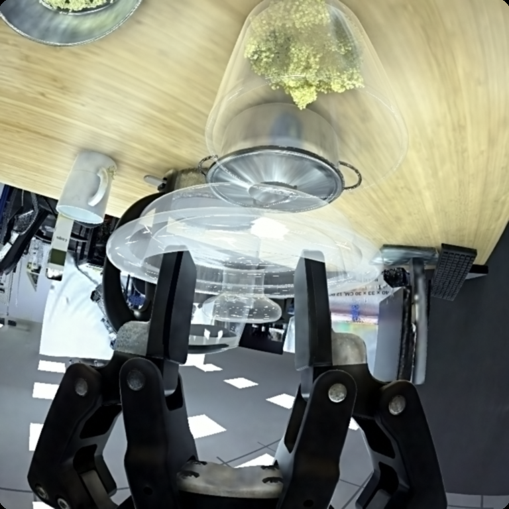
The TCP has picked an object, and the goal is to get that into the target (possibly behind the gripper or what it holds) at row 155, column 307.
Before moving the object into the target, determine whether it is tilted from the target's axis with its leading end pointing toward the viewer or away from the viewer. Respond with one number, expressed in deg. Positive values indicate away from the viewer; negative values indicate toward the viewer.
5
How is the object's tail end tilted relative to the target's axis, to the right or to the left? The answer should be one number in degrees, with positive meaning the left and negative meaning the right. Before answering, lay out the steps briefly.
Leading end at (246, 238)
20 mm back along its center line: (242, 293)
If it were straight, that would be at (239, 294)
The difference has a component of 3.5 px to the right
At about 2.92 px/mm, that's 3.5 / 2.92 = 1.2 mm
Its tail end leans asin(1.2 / 20) = 3° that way, so its leading end points to the left
So: -3
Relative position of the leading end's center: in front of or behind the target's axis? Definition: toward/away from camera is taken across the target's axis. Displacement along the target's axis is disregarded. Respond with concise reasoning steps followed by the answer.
Leading end at (246, 238), target at (307, 155)
Gap along the axis ≈ 39.2 mm
Pushed straight in, it lands at (256, 148)
Its miss has a component of 3.3 px toward the viewer
Scale that way ≈ 1.37 px/mm
Offset = 3.3 / 1.37 = 2.4 mm
So: in front
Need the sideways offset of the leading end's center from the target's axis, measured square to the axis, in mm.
21.4 mm
